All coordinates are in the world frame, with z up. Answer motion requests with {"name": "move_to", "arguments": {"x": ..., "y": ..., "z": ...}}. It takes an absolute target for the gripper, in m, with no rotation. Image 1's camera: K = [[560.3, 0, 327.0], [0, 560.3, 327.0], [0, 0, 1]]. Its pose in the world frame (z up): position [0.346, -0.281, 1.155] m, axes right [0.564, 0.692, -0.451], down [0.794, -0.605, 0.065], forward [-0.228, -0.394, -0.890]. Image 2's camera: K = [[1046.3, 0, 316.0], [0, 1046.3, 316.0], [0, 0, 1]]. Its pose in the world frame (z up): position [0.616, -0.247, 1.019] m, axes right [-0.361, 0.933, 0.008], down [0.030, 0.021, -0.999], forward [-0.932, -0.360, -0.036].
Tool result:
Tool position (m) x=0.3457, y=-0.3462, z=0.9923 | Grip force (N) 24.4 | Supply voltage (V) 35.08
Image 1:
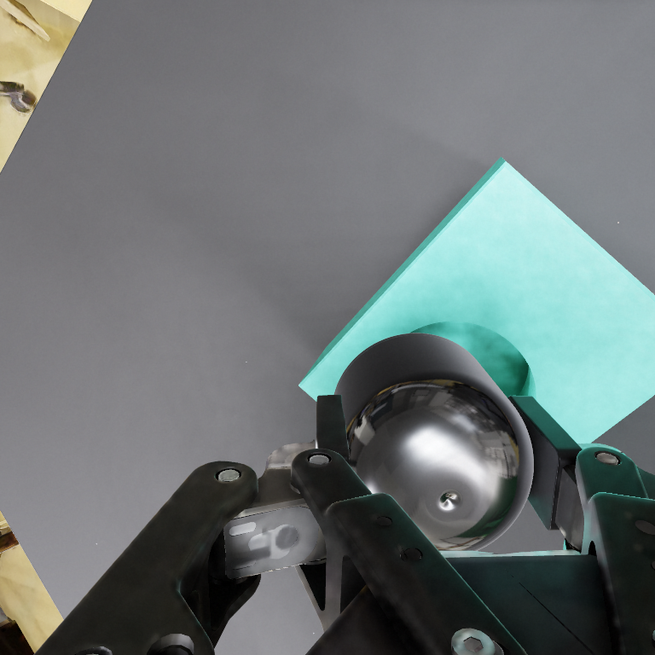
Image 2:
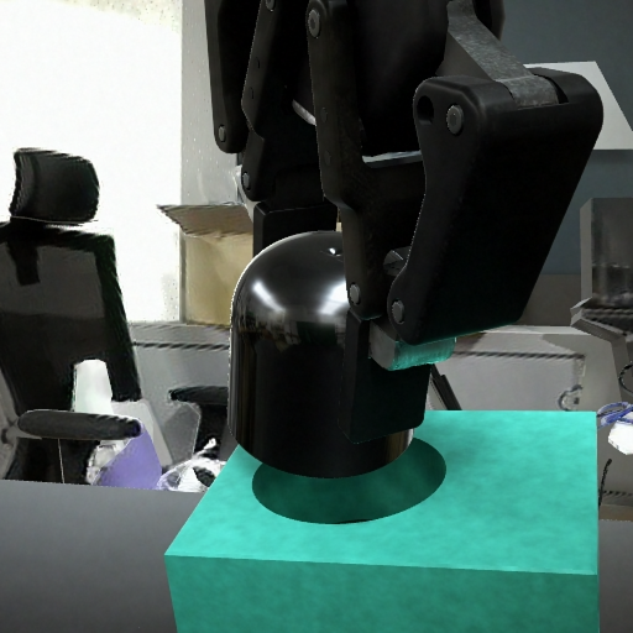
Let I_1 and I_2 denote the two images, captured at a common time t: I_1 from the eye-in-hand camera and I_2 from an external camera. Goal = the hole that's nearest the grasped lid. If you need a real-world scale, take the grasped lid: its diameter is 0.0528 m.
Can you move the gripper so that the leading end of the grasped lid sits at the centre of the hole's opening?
{"name": "move_to", "arguments": {"x": 0.3496, "y": -0.3366, "z": 0.9778}}
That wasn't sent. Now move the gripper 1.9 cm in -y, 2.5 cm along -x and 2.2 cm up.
{"name": "move_to", "arguments": {"x": 0.3207, "y": -0.3652, "z": 1.0143}}
